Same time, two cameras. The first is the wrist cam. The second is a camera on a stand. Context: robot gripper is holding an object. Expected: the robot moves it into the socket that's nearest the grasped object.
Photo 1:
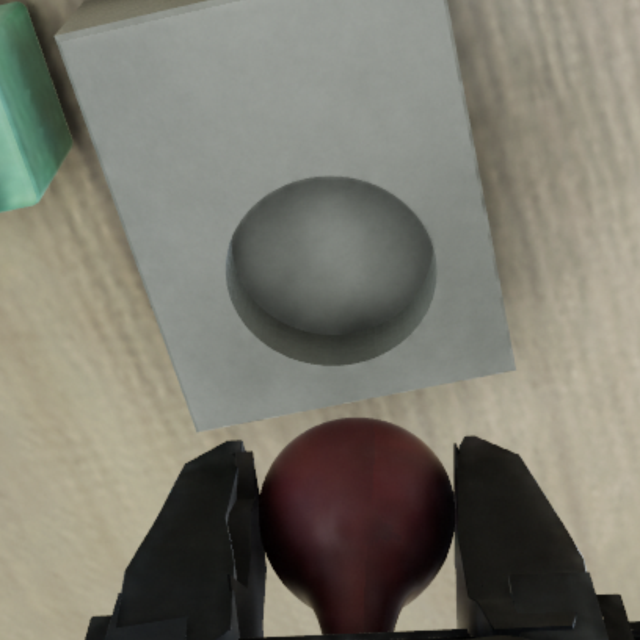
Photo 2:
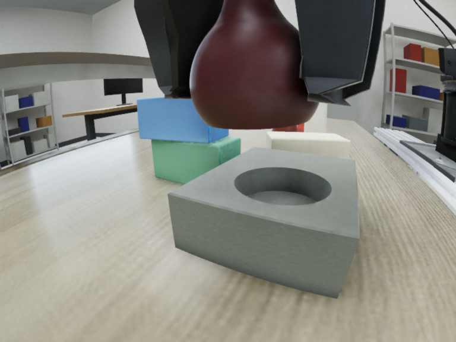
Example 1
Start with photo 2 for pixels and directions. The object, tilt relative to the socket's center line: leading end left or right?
Right
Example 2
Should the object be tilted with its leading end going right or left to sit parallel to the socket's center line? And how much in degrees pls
Left, 3 degrees
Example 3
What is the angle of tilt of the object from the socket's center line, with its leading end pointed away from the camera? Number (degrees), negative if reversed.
6
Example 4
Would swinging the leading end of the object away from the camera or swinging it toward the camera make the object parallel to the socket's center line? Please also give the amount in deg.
Toward, 6 degrees
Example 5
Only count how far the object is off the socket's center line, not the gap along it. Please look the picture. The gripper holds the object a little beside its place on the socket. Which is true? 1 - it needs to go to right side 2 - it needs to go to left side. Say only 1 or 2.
1
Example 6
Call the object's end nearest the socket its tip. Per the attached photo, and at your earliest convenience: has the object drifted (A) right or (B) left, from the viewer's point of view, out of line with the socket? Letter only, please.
B
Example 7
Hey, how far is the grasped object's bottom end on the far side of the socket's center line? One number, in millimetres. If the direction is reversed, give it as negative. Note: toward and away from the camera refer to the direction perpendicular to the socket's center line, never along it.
-25
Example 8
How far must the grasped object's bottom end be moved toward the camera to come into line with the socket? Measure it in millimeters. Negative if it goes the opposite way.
-25
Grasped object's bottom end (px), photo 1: [356, 478]
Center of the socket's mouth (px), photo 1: [331, 275]
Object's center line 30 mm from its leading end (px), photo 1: [357, 611]
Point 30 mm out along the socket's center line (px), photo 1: [328, 357]
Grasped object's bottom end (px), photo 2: [257, 116]
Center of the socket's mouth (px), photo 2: [283, 182]
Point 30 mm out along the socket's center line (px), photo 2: [287, 104]
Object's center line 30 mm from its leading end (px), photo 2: [248, 3]
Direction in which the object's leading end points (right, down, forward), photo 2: [0.09, 0.91, 0.41]
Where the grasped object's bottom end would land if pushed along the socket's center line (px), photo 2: [255, 211]
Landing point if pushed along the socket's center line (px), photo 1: [356, 393]
